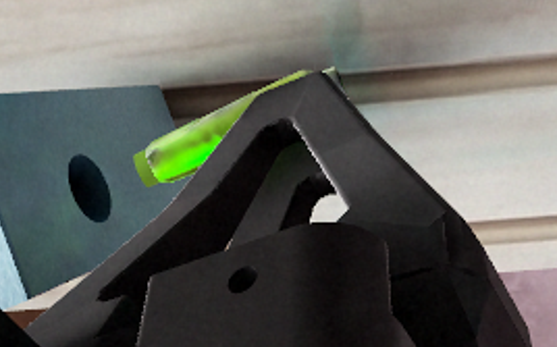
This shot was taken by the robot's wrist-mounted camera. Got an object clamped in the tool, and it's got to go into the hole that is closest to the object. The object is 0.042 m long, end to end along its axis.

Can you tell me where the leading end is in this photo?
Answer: (141, 171)

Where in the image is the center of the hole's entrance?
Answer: (90, 188)

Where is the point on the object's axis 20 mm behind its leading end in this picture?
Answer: (235, 130)

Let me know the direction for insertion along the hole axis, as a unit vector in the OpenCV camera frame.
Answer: [-0.90, 0.37, 0.25]

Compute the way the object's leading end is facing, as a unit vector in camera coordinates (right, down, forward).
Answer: [-0.92, 0.39, 0.09]

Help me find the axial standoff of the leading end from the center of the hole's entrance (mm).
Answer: 14.8

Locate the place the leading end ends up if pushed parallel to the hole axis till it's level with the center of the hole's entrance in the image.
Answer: (77, 197)

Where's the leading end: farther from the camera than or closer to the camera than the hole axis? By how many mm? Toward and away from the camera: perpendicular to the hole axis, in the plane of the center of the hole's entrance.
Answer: 6.3 mm closer

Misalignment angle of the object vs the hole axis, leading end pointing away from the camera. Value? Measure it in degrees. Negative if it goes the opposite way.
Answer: -10

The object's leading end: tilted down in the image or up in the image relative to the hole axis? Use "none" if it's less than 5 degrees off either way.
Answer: none

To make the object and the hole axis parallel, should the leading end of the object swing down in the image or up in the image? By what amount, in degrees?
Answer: 1 degree up
